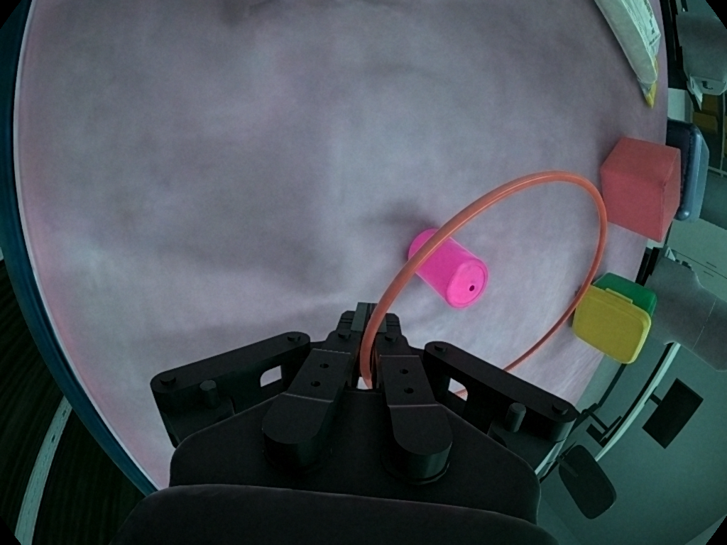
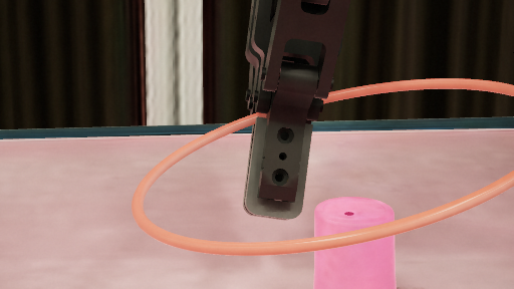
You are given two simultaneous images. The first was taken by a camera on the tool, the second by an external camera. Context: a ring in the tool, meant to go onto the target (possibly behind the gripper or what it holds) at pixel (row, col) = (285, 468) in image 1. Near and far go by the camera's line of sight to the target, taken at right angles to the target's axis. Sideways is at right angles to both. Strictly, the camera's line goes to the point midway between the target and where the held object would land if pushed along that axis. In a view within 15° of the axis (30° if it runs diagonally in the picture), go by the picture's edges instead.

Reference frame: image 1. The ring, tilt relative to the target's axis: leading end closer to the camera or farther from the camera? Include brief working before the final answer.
If it were straight, the ring would be seen about 56° from end-on
It's seen about 64° from end-on
Its rear end leans 64 - 56 = 8° farther from the camera, so its leading end points closer to the camera
Answer: closer

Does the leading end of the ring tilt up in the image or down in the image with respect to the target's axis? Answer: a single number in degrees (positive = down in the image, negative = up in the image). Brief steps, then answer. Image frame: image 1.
Leading end at [503, 313]
10 mm back along its center line: [515, 328]
If it were straight, that would be at [517, 324]
The difference has a component of 4.2 px down in the image
At about 2.17 px/mm, that's 4.2 / 2.17 = 1.9 mm
Its rear end leans asin(1.9 / 10) = 11° that way, so its leading end points up in the image
Answer: -11

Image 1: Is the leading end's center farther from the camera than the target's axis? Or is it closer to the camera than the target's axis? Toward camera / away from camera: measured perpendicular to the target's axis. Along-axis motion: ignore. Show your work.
Image 1: leading end at [503, 313], target at [468, 285]
Image 2: leading end at [342, 160], target at [354, 209]
Let g be the gap along the axis, d the offset away from image 1's camera, and s the offset downward in image 1
s ≈ 0.8 mm
In image 1 it looks 22.5 mm out along the axis: 0.74 g + 0.68 d = 22.5
In image 2 it looks 16.4 mm out along the axis: 0.94 g - 0.32 d + 0.13 s = 16.4
Solving: g = 20.9 mm, d = 10.4 mm
Answer: farther
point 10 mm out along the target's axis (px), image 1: [480, 294]
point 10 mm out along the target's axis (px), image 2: [355, 182]
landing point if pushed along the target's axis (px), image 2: [340, 218]
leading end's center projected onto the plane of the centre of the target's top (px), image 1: [478, 294]

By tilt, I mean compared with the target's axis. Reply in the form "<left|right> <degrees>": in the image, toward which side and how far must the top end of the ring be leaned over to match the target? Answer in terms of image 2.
right 13

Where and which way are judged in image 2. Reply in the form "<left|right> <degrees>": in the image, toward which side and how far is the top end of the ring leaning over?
left 13
